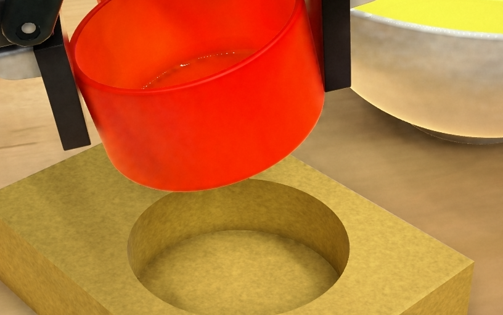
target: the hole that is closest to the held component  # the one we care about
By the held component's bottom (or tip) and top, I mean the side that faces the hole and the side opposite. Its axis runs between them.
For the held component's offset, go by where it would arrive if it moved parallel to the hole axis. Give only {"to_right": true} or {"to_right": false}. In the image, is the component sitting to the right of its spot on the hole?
{"to_right": false}

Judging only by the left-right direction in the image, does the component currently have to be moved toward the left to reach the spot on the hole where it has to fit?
No

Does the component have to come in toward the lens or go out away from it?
in

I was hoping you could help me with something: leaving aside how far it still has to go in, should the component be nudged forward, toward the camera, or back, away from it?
forward

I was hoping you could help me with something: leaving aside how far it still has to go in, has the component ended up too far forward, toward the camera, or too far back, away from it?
back

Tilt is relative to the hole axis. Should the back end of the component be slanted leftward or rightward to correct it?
It should be slanted rightward.

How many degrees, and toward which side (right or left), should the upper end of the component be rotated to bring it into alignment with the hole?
14° to the right

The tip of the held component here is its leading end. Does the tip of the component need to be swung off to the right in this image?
No.

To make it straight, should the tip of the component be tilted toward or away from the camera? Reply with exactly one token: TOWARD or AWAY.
TOWARD

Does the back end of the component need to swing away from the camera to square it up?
Yes

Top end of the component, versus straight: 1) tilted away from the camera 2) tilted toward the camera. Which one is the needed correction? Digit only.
1
